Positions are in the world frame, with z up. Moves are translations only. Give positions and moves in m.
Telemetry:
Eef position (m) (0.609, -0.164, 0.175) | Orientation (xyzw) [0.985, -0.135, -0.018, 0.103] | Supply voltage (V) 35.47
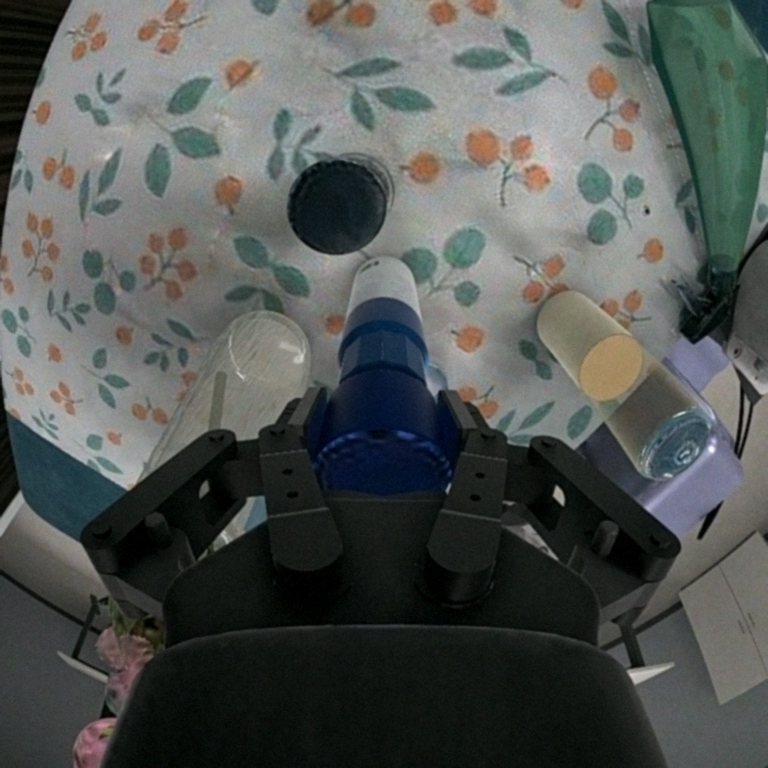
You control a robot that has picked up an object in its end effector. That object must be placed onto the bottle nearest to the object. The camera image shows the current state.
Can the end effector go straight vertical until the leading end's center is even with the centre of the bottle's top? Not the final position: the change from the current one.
(0.000, 0.000, -0.009)
